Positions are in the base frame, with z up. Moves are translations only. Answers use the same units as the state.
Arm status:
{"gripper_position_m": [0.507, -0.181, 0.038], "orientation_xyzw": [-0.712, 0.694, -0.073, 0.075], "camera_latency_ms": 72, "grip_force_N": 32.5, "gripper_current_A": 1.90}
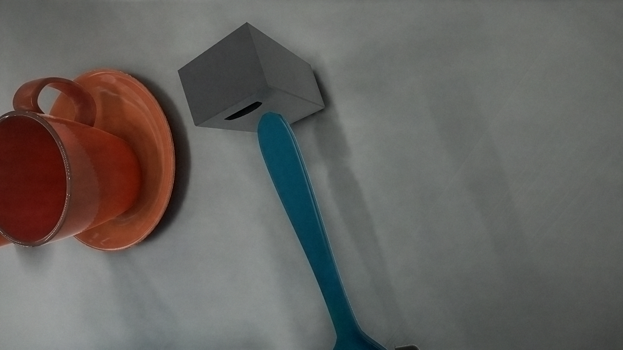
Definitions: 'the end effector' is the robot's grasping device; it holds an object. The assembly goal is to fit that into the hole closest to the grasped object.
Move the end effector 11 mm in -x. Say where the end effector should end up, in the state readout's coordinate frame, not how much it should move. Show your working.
Now at [0.507, -0.181, 0.038]
Move by [-0.011, 0.000, 0.000]
x: 0.507 - 0.011 = 0.496
y: -0.181 + 0.000 = -0.181
z: 0.038 + 0.000 = 0.038
Answer: [0.496, -0.181, 0.038]
